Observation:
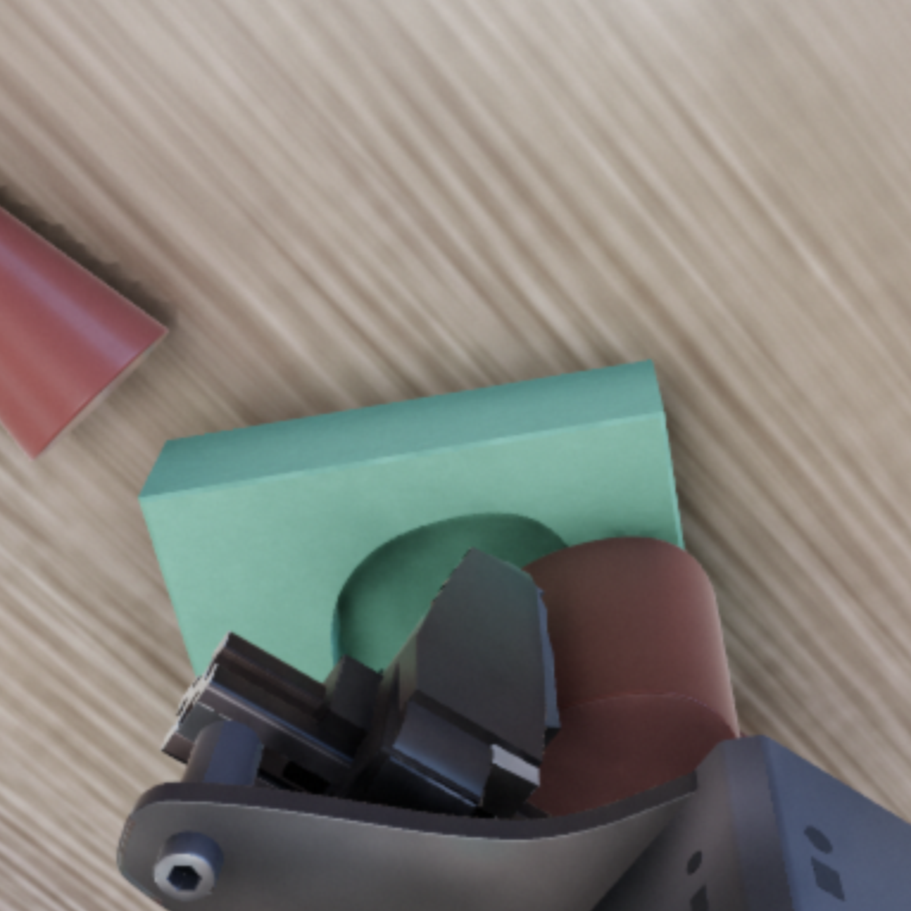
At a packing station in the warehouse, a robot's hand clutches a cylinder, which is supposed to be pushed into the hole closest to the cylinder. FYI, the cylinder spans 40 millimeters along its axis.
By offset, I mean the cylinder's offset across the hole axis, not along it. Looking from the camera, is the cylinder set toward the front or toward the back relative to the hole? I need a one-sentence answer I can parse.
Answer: It is set toward the back.
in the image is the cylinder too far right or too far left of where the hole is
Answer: too far right
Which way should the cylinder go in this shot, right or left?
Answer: It should go left.
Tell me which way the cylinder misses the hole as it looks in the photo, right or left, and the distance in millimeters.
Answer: Right, 18.7 millimeters
